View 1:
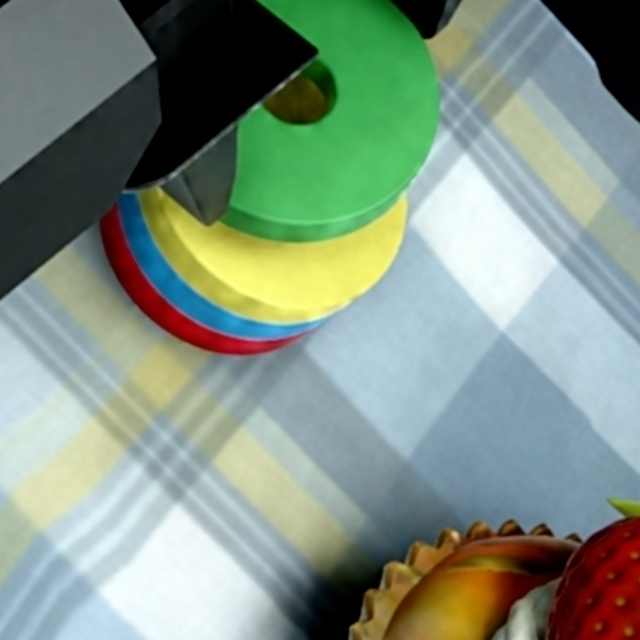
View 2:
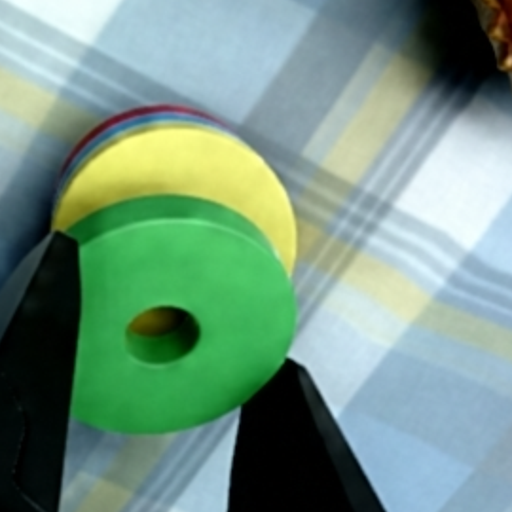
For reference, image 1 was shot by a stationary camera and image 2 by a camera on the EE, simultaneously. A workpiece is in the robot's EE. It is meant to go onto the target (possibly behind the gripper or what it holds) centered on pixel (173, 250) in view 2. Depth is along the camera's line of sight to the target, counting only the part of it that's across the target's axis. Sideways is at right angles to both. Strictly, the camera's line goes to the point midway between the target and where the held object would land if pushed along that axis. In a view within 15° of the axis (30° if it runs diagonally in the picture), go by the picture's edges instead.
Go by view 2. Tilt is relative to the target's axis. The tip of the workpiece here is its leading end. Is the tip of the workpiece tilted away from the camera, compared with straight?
No
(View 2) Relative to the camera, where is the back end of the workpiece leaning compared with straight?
Away from the camera
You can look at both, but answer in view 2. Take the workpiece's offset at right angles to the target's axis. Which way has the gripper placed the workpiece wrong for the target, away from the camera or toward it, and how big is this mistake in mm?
Away from the camera, 4.4 mm.
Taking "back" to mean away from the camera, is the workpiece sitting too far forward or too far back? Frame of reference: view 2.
too far back
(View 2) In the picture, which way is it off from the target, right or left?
left
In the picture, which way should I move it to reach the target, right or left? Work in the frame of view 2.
right
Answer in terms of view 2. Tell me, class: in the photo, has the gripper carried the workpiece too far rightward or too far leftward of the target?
It has carried it too far leftward.
